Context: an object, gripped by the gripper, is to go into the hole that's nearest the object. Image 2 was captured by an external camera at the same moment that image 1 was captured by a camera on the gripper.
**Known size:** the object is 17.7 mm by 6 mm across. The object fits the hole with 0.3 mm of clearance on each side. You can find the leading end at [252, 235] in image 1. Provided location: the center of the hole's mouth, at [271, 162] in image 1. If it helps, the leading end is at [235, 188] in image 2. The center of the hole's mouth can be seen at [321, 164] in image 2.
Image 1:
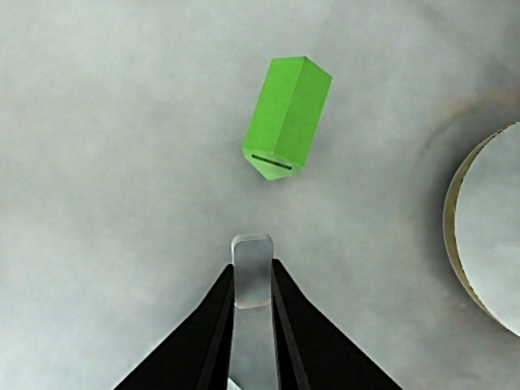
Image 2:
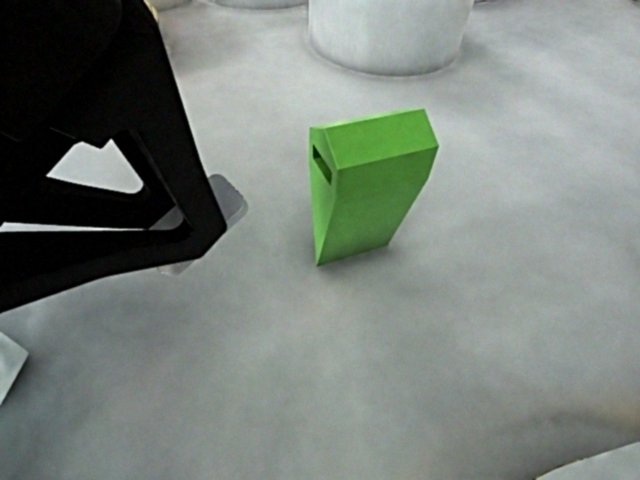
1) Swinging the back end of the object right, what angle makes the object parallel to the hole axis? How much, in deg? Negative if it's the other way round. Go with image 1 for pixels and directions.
-17
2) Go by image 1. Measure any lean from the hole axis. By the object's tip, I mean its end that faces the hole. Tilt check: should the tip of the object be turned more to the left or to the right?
right
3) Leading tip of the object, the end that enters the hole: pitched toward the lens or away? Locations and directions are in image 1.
Toward the lens
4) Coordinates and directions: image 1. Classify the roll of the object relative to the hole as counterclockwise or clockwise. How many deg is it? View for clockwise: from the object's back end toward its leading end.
16° clockwise
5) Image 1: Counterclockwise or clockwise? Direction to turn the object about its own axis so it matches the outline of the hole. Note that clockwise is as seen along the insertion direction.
Counterclockwise
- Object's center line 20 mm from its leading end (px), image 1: [252, 275]
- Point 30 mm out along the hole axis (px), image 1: [249, 227]
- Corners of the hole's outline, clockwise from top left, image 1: [251, 154], [292, 167], [290, 170], [252, 157]
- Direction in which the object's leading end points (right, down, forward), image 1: [0.01, -0.95, -0.32]
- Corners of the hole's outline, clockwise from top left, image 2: [312, 143], [332, 172], [331, 186], [312, 157]
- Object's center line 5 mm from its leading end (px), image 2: [224, 198]
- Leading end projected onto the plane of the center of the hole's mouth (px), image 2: [324, 168]
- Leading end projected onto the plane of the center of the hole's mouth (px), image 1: [276, 163]
